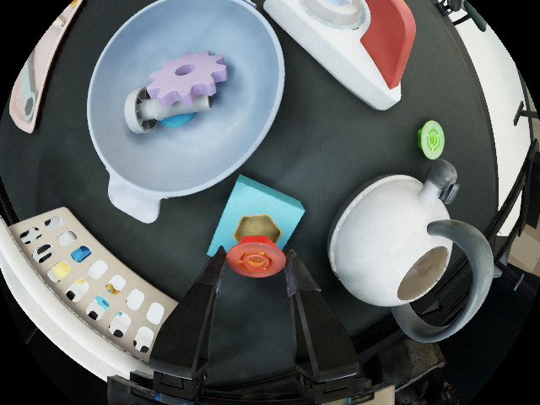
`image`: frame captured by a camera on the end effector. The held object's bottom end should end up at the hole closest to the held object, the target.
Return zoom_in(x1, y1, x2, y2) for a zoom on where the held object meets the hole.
zoom_in(210, 190, 310, 290)
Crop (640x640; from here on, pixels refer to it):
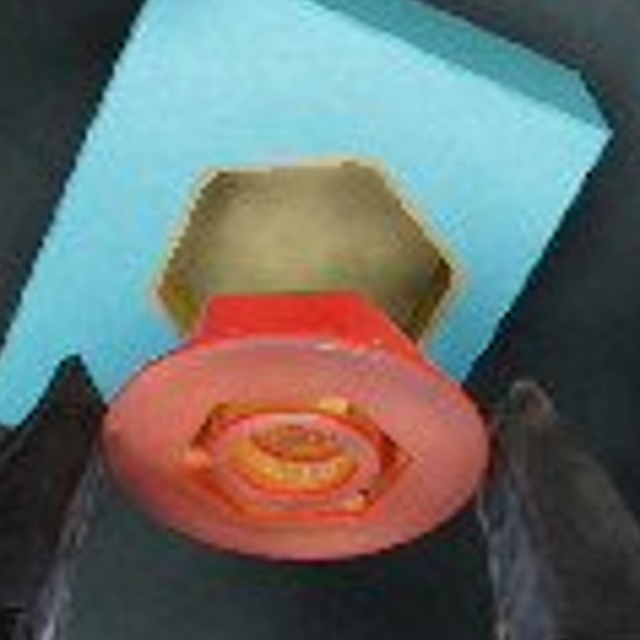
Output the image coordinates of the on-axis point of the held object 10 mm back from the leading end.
(294, 446)
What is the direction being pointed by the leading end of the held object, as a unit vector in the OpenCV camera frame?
[-0.01, -0.60, 0.80]
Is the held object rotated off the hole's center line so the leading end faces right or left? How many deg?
0.8° right
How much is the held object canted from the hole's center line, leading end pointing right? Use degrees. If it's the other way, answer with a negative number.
+0.8
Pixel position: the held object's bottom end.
(298, 368)
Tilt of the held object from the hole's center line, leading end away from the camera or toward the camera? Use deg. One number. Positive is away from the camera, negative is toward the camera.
-16.9
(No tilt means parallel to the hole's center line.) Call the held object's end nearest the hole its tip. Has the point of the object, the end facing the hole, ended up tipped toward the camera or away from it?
Toward the camera
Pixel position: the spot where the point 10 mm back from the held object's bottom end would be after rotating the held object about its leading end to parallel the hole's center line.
(296, 425)
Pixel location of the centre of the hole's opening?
(304, 285)
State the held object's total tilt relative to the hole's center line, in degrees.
16.9
